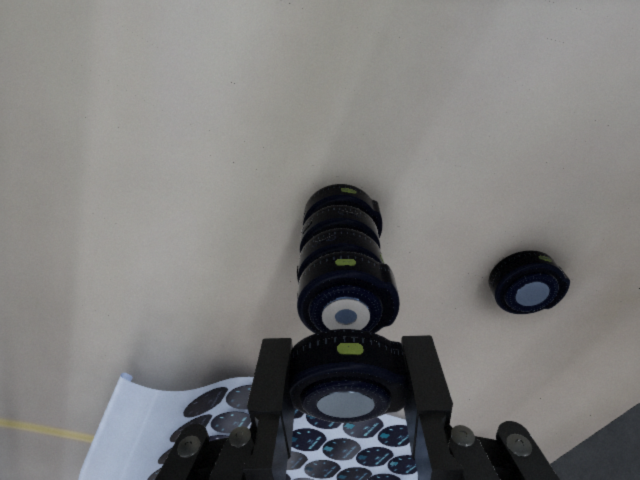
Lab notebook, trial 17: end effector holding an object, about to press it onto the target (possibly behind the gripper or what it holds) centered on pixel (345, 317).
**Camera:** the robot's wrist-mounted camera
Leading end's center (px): (347, 359)
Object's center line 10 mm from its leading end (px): (349, 397)
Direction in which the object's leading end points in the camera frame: [0.02, -0.69, 0.72]
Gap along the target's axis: 16 mm
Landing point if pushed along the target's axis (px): (345, 315)
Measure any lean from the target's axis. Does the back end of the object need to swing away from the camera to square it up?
No
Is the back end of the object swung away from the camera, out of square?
Yes
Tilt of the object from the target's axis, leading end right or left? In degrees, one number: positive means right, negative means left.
1
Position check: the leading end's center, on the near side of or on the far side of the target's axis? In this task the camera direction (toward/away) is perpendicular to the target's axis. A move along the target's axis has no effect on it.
Near side
